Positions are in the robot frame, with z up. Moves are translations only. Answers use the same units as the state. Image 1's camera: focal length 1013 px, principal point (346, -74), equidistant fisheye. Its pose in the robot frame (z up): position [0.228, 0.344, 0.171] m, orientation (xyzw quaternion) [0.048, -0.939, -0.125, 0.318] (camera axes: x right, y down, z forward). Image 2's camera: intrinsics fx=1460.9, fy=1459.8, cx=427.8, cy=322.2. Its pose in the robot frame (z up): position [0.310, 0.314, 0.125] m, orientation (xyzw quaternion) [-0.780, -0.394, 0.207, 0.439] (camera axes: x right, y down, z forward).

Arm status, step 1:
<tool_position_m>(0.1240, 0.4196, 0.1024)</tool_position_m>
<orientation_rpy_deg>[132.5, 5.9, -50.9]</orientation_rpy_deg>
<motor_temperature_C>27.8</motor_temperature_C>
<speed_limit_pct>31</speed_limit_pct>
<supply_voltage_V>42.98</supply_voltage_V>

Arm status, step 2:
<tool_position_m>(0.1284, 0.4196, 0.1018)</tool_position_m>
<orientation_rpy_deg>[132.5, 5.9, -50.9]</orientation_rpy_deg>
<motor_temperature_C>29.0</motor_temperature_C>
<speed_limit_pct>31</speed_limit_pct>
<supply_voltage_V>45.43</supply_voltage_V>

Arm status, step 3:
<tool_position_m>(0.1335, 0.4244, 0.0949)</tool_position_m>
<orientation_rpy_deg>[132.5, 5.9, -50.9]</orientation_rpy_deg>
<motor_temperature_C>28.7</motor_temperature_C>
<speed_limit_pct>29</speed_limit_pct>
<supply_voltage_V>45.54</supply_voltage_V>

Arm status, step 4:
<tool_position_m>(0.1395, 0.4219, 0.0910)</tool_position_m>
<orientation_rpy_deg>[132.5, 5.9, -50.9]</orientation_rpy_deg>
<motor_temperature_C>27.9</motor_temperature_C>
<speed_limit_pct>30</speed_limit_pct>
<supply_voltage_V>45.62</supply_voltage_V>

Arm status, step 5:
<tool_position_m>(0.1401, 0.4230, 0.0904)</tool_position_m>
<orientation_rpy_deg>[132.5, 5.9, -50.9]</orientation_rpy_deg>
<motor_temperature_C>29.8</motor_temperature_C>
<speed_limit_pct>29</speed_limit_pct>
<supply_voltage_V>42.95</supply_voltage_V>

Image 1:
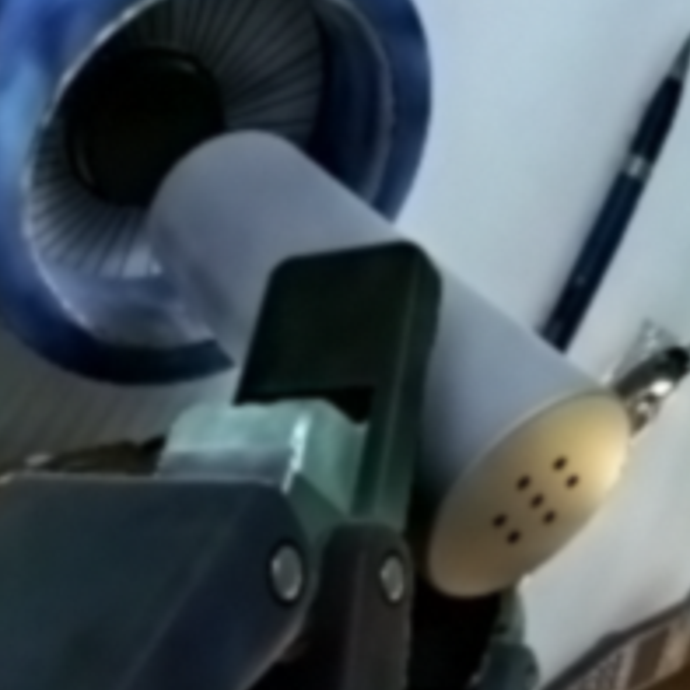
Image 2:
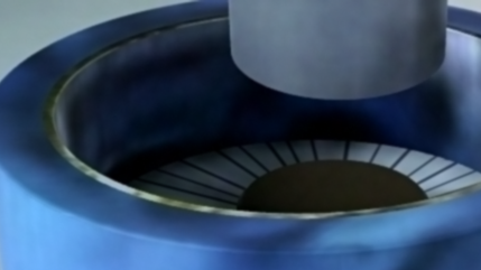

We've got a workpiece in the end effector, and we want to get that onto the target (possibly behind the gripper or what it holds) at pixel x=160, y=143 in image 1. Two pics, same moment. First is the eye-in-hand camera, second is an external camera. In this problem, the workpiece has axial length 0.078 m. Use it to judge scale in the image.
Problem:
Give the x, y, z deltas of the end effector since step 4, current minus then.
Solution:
(0.0006, 0.0011, -0.0006)
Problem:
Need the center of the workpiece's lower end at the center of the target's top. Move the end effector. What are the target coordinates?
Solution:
(0.1430, 0.4199, 0.0677)
